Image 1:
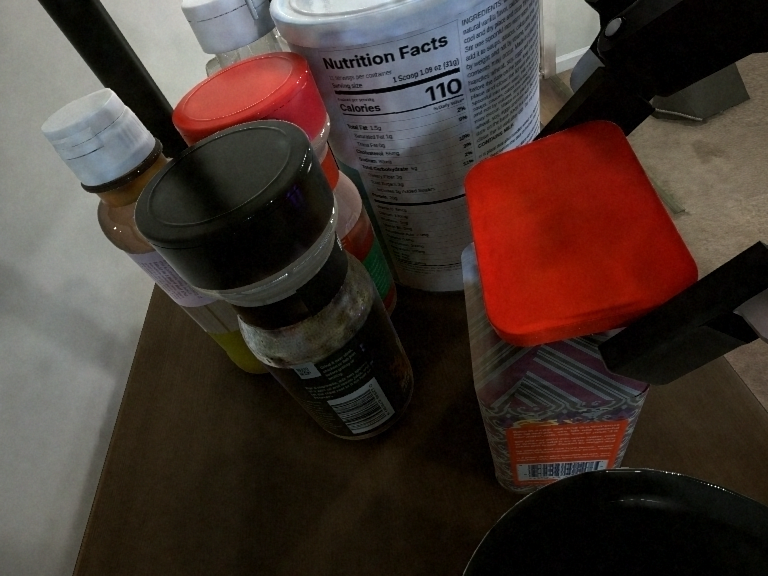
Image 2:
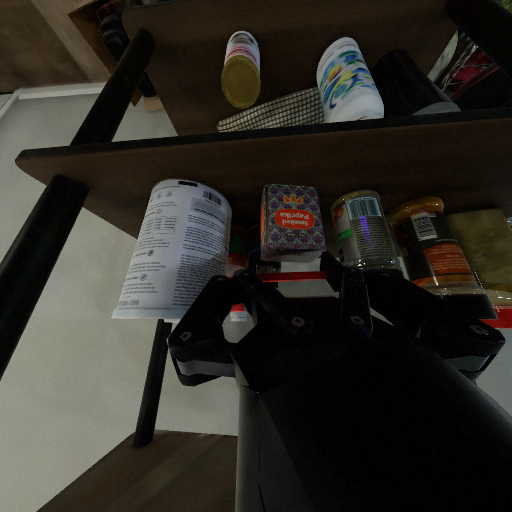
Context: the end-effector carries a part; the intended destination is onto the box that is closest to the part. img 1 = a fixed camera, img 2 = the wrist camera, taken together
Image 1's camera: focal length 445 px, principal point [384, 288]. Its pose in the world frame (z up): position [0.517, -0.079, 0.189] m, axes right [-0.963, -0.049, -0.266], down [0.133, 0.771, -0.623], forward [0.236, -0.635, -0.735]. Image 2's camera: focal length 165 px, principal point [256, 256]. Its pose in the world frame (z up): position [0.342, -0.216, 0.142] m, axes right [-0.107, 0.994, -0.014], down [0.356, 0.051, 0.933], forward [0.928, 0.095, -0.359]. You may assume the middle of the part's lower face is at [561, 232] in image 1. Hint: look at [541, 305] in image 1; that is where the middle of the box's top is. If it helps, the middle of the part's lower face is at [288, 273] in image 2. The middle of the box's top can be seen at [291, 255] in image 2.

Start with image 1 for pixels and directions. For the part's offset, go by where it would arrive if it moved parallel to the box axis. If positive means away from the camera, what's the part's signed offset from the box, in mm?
+7.6 mm

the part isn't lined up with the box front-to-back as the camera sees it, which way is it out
back, away from the camera

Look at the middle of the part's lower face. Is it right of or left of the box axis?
Right

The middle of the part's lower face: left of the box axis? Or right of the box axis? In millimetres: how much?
Right, 5.0 mm

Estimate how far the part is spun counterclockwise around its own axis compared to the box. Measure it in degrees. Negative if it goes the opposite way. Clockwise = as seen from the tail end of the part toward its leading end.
0

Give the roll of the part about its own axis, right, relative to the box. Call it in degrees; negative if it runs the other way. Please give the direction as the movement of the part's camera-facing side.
0

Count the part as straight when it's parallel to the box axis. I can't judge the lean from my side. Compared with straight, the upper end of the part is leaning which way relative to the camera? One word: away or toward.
toward

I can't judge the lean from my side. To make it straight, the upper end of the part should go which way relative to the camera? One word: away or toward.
away

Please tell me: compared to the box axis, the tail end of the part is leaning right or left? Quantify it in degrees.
Left, 9°

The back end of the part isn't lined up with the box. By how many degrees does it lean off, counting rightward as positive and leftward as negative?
-9°

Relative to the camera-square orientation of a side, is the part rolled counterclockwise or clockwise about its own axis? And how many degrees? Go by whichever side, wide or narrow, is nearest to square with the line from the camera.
Counterclockwise, 4°
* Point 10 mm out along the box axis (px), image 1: [541, 284]
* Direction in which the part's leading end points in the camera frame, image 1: [0.43, 0.54, 0.73]
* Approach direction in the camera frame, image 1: [0.27, 0.62, 0.74]
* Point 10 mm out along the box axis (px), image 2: [291, 264]
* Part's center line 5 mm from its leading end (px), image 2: [288, 279]
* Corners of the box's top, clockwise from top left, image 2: [264, 245], [329, 248], [311, 262], [260, 261]
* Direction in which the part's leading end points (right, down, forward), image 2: [-0.04, -0.98, 0.19]
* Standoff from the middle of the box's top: 22.7 mm
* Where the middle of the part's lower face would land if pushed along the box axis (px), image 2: [286, 252]
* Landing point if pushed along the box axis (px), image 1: [559, 285]
